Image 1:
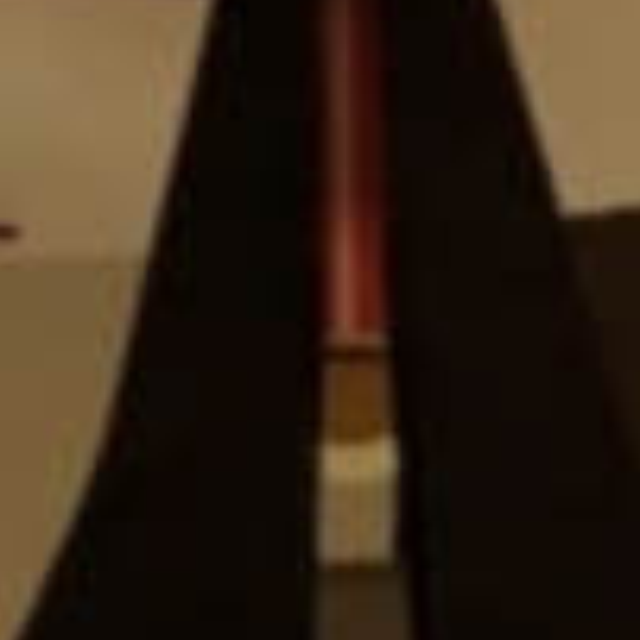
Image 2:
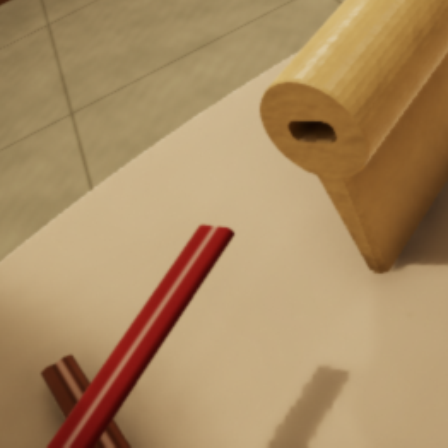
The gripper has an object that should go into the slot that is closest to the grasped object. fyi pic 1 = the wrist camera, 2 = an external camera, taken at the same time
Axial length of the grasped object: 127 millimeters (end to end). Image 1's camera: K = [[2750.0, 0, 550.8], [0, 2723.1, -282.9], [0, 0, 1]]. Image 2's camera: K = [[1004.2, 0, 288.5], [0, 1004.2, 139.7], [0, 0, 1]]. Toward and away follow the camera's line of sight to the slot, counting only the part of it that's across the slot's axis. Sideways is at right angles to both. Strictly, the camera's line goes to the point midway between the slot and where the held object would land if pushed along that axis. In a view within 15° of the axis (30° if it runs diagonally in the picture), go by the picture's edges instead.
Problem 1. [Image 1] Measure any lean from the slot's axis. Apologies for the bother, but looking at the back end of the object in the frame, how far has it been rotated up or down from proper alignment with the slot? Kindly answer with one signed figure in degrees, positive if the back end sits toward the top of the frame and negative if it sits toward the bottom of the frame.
+6°
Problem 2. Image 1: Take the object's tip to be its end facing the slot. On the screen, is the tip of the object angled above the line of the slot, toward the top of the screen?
No
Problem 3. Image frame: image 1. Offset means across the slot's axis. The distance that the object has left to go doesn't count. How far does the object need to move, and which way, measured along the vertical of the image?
2 mm toward the top
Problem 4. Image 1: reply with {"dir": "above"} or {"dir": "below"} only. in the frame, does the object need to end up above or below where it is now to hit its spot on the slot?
{"dir": "above"}
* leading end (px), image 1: (350, 324)
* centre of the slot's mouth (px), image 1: (349, 337)
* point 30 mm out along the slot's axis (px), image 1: (346, 286)
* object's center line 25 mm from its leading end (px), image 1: (349, 238)
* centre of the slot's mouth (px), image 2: (312, 131)
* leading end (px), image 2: (216, 230)
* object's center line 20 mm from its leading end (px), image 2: (133, 353)
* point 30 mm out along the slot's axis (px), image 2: (196, 275)
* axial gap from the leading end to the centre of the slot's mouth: 23 mm
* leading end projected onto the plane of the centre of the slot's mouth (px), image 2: (305, 121)
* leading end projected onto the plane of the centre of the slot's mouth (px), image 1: (352, 360)
